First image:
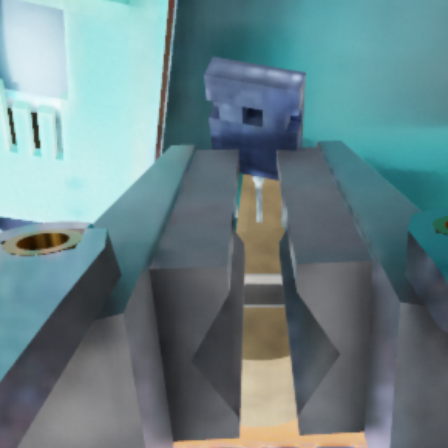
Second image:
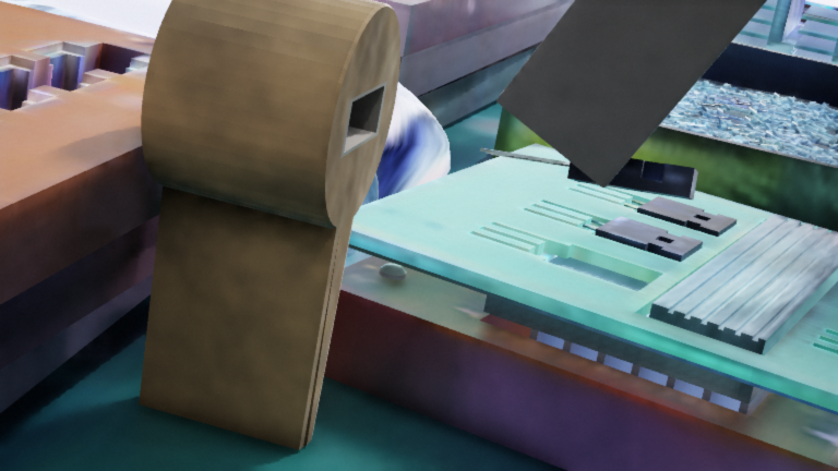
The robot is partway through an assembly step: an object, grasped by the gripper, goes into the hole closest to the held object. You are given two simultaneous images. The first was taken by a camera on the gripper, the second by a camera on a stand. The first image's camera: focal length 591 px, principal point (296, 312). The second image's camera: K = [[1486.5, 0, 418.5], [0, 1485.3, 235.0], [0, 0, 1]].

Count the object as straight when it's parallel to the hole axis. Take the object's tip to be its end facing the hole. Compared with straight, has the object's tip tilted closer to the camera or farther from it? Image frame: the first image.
Farther from the camera.

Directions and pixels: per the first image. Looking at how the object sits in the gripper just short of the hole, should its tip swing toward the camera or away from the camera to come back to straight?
Its tip should swing 4° toward the camera.

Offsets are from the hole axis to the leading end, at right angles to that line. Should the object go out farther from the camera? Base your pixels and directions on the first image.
No

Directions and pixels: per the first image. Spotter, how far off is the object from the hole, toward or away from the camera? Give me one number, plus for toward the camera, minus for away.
-0.7 mm

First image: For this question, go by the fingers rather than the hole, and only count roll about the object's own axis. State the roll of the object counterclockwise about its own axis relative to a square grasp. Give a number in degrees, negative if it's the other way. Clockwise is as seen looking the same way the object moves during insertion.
-16

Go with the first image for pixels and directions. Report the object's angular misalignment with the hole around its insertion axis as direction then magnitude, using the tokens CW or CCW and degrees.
CW 14

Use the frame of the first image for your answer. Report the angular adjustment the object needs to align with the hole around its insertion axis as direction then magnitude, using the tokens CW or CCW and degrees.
CCW 14
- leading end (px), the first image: (259, 221)
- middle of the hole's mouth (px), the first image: (260, 290)
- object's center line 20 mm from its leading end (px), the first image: (257, 151)
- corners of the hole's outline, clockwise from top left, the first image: (220, 275), (300, 275), (301, 304), (218, 305)
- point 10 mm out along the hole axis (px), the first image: (259, 263)
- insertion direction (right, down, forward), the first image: [-0.03, 0.59, 0.81]
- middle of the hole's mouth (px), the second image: (364, 118)
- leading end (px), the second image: (486, 151)
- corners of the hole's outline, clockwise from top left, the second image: (352, 102), (384, 85), (376, 132), (343, 152)
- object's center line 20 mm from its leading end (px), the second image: (598, 168)
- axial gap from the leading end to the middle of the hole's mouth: 22.8 mm
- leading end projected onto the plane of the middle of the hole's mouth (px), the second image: (363, 122)
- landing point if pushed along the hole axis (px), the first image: (261, 287)

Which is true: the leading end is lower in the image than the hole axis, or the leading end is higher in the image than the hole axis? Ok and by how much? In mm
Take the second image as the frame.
0.8 mm lower
